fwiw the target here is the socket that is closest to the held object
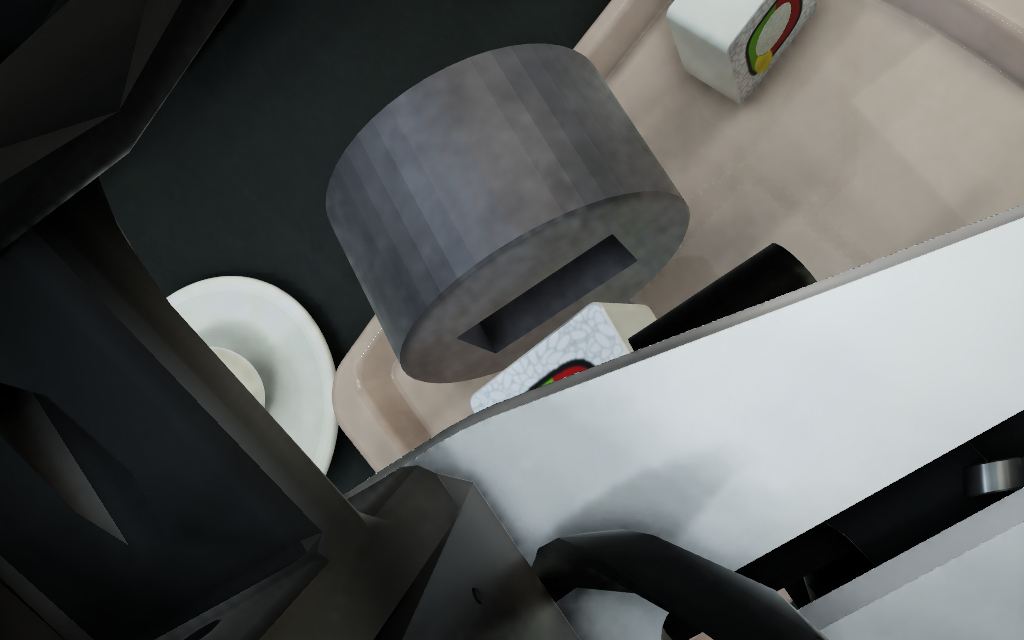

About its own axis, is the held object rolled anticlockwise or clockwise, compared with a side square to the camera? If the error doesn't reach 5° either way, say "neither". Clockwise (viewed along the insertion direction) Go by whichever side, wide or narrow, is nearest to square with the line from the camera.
anticlockwise
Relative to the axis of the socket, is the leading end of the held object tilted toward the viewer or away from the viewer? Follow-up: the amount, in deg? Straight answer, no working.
1° toward
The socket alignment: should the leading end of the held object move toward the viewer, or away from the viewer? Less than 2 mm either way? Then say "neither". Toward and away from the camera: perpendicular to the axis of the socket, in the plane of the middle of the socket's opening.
neither
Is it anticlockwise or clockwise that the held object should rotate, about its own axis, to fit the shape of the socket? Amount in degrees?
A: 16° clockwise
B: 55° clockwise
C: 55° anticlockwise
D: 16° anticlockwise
A
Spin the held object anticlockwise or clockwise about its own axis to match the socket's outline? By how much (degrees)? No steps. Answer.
16° clockwise
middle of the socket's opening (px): [549, 298]
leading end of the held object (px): [555, 349]
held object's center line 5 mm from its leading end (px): [566, 369]
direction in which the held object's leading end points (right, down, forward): [-0.46, -0.83, 0.32]
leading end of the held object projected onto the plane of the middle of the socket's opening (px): [532, 308]
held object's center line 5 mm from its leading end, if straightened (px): [566, 369]
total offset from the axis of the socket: 4.3 mm
